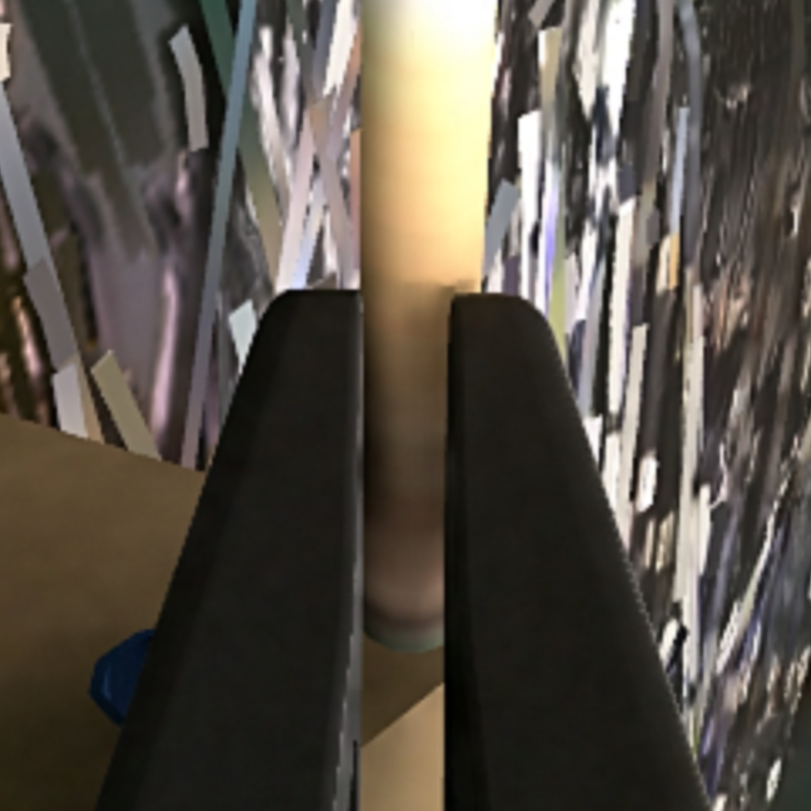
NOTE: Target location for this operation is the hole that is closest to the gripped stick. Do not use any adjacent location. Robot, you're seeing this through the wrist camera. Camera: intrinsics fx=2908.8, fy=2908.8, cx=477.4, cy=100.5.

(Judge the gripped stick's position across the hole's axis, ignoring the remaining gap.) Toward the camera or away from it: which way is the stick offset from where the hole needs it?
Toward
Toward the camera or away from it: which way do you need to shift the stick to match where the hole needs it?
Away
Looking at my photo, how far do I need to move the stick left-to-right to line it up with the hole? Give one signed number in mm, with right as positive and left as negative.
-8.3 mm
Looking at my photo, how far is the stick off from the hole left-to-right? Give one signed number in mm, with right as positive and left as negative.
+8.3 mm
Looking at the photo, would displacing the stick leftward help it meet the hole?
Yes
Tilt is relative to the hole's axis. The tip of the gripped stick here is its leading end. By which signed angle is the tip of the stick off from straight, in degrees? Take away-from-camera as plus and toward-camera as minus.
+25°
